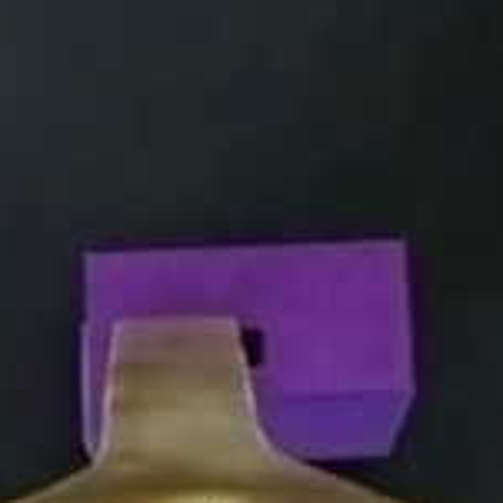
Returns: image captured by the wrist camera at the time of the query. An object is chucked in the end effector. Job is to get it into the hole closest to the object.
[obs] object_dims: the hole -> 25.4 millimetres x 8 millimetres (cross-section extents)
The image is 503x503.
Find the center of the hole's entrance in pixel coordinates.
[202, 349]
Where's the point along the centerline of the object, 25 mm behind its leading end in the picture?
[176, 342]
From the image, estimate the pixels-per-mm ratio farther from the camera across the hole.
4.8
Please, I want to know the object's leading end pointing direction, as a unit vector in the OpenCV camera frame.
[0.03, -0.23, 0.97]
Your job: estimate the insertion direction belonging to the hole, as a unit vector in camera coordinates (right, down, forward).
[0.05, 0.18, 0.98]
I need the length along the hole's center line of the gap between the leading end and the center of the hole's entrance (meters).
0.0033
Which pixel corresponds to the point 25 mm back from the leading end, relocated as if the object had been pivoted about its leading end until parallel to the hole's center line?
[174, 285]
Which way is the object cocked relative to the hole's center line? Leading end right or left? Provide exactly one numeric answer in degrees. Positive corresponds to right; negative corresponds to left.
-1.7
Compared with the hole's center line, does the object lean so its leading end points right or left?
left
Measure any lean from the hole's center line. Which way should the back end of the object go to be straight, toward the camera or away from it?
Away from the camera, by 23.7°.
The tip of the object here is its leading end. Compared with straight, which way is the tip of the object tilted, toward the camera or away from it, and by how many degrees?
Away from the camera, 23.7°
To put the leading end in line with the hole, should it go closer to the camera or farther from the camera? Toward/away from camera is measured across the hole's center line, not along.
closer
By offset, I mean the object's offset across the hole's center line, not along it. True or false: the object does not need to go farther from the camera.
True
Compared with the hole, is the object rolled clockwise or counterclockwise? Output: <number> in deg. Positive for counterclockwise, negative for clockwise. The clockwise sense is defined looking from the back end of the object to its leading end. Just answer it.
-0.6
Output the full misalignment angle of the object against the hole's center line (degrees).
23.8
